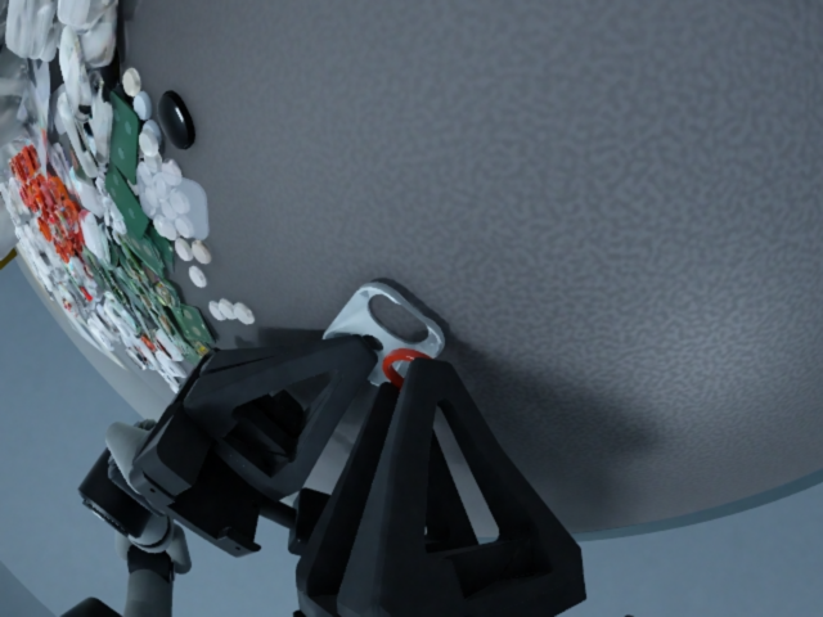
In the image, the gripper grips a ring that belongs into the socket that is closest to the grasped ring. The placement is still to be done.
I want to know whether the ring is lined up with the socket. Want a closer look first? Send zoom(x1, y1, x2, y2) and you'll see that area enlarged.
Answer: zoom(280, 200, 650, 570)
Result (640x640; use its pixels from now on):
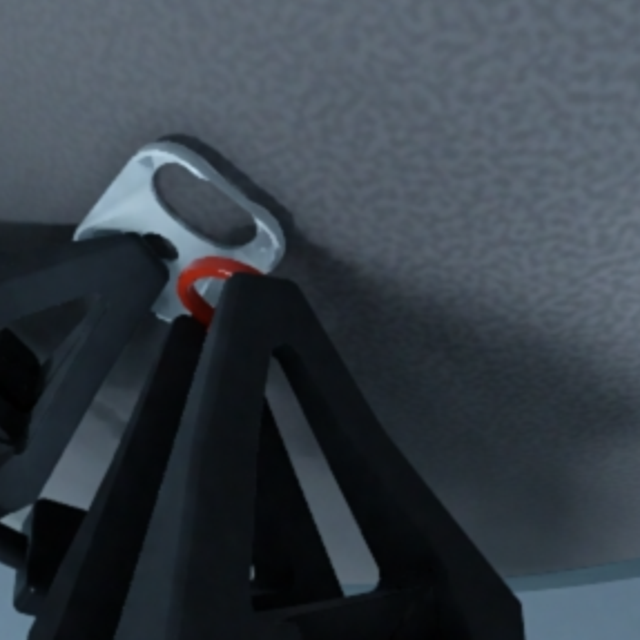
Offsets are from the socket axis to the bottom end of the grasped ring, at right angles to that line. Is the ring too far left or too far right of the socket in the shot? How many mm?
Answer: Right, 20 mm
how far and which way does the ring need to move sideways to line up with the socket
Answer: 20 mm left
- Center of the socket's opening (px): x=166, y=248
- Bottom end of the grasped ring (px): x=246, y=299
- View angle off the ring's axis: 56°
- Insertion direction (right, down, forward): [0.38, -0.63, 0.68]
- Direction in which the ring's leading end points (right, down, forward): [0.32, -0.66, 0.68]
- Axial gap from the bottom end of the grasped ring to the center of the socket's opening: 6 mm
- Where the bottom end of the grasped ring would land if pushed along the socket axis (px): x=256, y=278
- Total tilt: 4°
